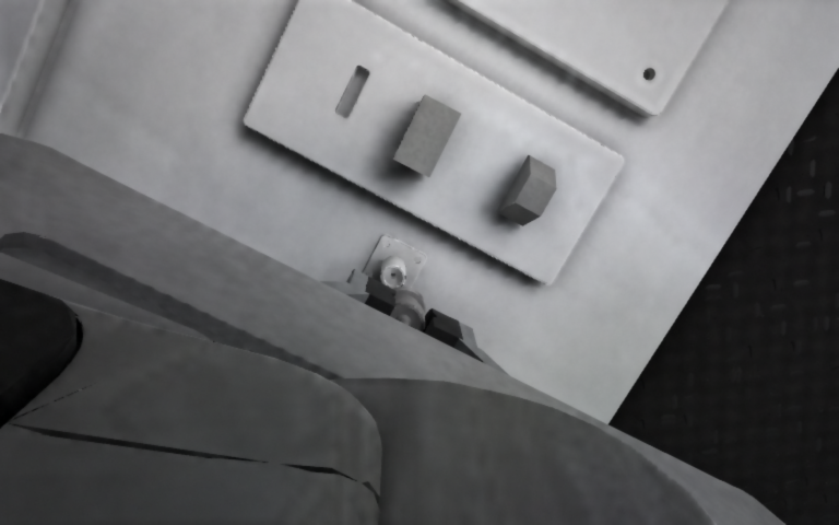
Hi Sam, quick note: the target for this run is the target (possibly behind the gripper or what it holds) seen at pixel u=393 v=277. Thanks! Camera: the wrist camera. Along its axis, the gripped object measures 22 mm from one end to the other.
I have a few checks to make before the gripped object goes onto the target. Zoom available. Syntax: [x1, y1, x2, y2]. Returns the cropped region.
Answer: [330, 250, 480, 400]
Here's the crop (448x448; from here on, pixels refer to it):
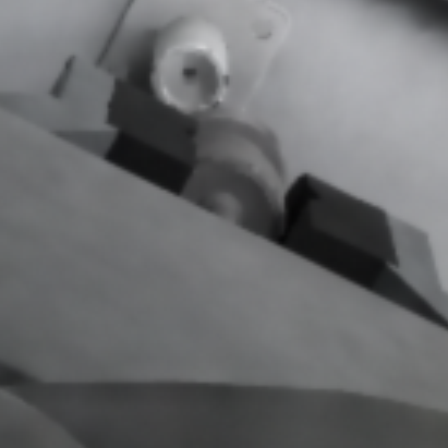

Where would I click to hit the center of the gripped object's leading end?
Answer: [219, 169]

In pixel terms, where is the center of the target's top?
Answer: [189, 81]

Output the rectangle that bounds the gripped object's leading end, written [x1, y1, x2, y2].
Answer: [151, 105, 286, 233]

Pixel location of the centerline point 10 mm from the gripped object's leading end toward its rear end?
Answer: [218, 203]

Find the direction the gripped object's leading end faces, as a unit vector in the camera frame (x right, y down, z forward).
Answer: [-0.02, -0.27, 0.96]

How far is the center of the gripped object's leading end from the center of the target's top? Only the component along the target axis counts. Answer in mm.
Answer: Can't tell exactly when looking along the axis: probably 0 to 14 mm. A side view would settle it.

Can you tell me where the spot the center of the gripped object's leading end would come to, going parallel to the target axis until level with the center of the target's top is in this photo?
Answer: [218, 166]

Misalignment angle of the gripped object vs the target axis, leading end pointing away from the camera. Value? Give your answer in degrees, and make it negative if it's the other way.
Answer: -4

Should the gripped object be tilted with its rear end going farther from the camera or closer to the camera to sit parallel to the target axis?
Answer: closer

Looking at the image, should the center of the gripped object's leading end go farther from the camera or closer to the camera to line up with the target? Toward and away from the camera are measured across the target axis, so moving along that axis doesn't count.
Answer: closer
